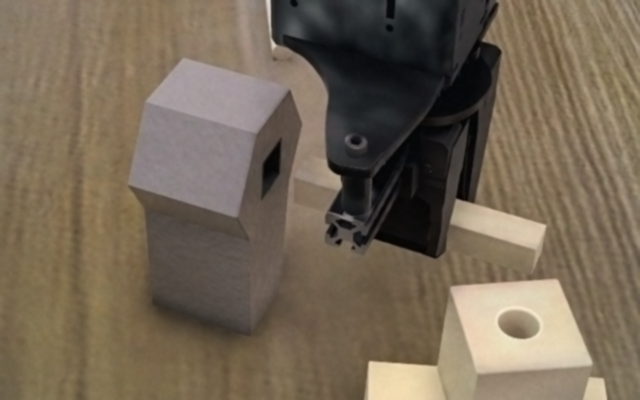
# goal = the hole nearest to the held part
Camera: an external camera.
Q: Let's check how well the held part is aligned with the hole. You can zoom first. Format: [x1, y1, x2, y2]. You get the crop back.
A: [230, 110, 370, 250]
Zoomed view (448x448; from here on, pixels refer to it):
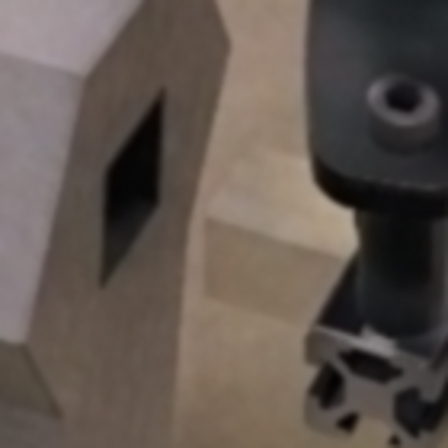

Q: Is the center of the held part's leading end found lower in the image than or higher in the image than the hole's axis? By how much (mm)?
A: lower, 0.5 mm

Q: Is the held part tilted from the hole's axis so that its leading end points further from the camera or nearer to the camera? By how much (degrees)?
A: further, 1 deg

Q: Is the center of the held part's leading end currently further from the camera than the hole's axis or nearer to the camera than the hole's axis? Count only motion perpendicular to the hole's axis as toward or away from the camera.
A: further

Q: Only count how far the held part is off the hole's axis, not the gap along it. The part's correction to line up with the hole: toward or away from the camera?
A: Toward

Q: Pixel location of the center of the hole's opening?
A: x=132, y=187

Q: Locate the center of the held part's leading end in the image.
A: x=225, y=219

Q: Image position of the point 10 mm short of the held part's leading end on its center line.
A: x=331, y=251

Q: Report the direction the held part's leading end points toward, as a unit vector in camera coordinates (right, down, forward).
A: [-0.92, -0.28, 0.27]

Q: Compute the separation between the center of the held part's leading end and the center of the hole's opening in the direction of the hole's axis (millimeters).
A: 8.0 mm

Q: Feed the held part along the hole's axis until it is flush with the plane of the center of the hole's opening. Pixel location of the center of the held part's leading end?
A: x=140, y=195

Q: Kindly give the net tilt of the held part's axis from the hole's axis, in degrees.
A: 1 deg
